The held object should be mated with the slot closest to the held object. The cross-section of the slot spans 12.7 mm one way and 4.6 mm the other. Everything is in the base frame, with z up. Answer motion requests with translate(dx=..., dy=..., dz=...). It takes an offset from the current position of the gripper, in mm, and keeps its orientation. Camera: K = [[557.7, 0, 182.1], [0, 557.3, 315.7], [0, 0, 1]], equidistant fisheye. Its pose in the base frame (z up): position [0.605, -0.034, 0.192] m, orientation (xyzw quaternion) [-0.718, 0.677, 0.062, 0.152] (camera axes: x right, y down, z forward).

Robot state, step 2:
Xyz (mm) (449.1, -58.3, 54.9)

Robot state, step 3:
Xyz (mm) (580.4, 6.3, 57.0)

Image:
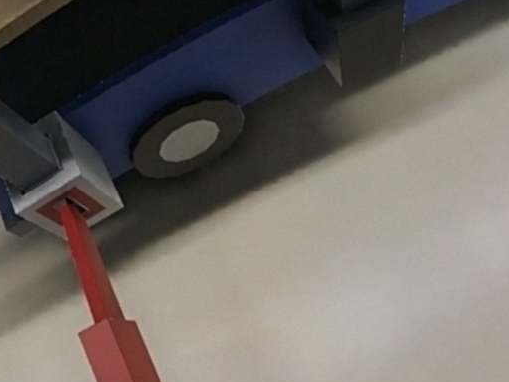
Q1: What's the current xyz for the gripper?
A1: (580.4, 6.3, 57.0)
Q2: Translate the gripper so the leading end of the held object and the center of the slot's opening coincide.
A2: translate(dx=1.4, dy=2.4, dz=-6.3)
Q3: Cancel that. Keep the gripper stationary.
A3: translate(dx=0.0, dy=0.0, dz=0.0)
